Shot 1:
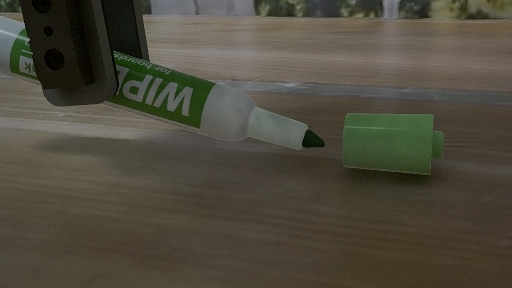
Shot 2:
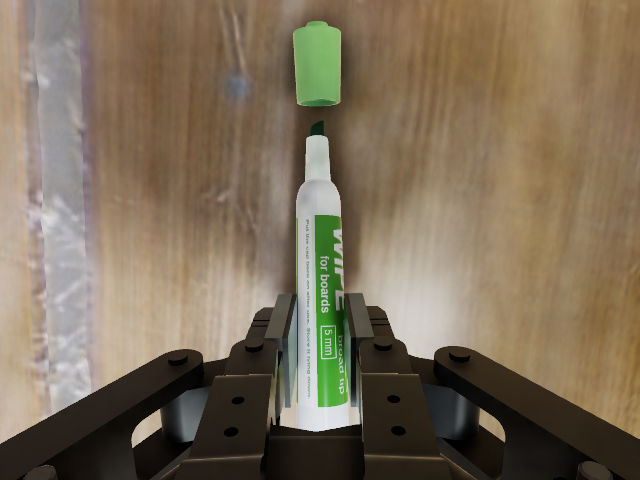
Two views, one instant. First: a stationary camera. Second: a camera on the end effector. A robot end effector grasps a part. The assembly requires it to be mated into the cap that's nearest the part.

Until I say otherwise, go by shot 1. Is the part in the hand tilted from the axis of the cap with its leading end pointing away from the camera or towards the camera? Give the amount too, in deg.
4° away
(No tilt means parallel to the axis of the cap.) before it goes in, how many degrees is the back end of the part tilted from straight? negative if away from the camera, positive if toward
+4°
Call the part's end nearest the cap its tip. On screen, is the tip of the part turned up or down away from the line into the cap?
down
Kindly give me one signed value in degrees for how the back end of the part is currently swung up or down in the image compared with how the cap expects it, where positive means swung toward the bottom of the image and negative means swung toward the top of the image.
-14°
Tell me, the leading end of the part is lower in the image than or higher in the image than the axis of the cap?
lower
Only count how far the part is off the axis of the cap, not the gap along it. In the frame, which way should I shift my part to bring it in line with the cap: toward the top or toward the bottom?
top
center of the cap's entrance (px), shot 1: [346, 140]
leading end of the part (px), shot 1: [325, 144]
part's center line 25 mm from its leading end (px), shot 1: [245, 120]
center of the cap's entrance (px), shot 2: [318, 103]
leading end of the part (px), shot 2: [319, 120]
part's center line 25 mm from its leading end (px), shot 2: [320, 187]
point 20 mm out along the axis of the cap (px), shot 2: [320, 159]
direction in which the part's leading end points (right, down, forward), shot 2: [-0.02, -0.99, 0.10]
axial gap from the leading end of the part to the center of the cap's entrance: 6.0 mm
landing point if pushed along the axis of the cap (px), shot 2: [318, 103]
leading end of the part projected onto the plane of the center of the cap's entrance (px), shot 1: [345, 145]
